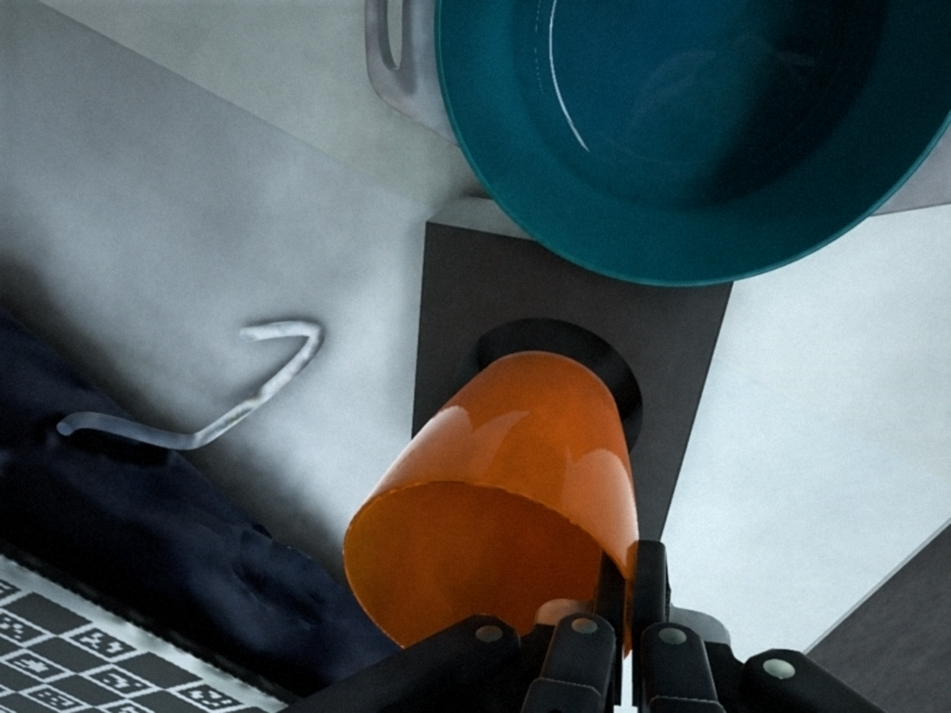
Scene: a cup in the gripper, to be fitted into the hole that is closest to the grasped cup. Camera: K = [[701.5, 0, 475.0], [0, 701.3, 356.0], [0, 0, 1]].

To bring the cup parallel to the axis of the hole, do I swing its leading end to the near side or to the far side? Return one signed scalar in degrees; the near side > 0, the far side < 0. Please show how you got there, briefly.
If it were straight, the cup would be seen about 31° from end-on
It's seen about 38° from end-on
Its back end leans 38 - 31 = 7° to the far side, so its leading end points to the near side
Answer: -7
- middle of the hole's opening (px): (544, 407)
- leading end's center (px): (543, 413)
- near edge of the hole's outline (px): (575, 324)
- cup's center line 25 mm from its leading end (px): (527, 460)
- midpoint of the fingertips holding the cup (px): (633, 575)
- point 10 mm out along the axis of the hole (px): (538, 421)
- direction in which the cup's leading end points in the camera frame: [0.27, -0.52, 0.81]
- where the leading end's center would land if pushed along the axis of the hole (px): (545, 407)
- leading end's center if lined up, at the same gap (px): (542, 413)
